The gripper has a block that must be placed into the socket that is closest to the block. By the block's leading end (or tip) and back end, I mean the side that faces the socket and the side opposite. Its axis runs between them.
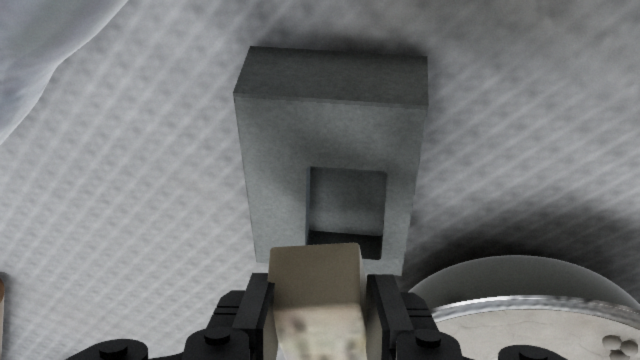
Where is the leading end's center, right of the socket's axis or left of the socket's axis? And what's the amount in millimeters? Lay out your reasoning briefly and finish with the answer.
Leading end at (323, 281), socket at (344, 216)
Gap along the axis ≈ 28.0 mm
Pushed straight in, it lands at (332, 209)
Its miss has a component of 12.3 px left
Scale that way ≈ 3.1 px/mm
Offset = 12.3 / 3.1 = 4.0 mm
Answer: left, 4.0 mm

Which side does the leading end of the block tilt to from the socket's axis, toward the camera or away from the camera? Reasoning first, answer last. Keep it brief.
If it were straight, the block would be seen about 55° from end-on
It's seen about 63° from end-on
Its back end leans 63 - 55 = 8° away from the camera, so its leading end points toward the camera
Answer: toward

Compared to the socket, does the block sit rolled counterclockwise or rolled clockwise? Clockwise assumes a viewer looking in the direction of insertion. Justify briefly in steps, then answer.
Across its leading end, its midline runs from (279, 283) to (367, 279)
Matched to the socket, that would run from (278, 280) to (367, 281)
So it's rolled about 7° counterclockwise
Answer: counterclockwise

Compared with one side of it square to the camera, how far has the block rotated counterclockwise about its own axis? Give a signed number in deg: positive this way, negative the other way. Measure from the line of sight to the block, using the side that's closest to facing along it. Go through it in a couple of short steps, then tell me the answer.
Across its leading end, its midline runs from (279, 283) to (367, 279)
Square to the camera, that would run from (278, 280) to (367, 282)
So it's rolled about 8° counterclockwise
Answer: 8

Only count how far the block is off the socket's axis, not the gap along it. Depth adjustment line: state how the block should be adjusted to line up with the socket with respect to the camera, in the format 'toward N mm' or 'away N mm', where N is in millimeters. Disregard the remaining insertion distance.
away 2.7 mm

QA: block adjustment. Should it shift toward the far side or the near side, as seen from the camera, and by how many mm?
Far side, 2.7 mm

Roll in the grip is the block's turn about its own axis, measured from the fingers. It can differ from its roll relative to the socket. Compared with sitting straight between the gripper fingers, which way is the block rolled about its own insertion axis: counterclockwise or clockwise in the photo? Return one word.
counterclockwise

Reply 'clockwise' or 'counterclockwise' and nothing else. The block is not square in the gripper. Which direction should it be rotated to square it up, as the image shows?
clockwise

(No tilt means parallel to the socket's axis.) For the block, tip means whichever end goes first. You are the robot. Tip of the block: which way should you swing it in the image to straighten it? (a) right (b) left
a
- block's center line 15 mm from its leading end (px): (321, 331)
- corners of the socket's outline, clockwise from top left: (301, 165), (390, 171), (380, 260), (305, 253)
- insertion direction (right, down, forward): [0.12, -0.70, 0.70]
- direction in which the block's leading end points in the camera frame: [0.02, -0.80, 0.60]
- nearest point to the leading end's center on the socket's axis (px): (335, 288)
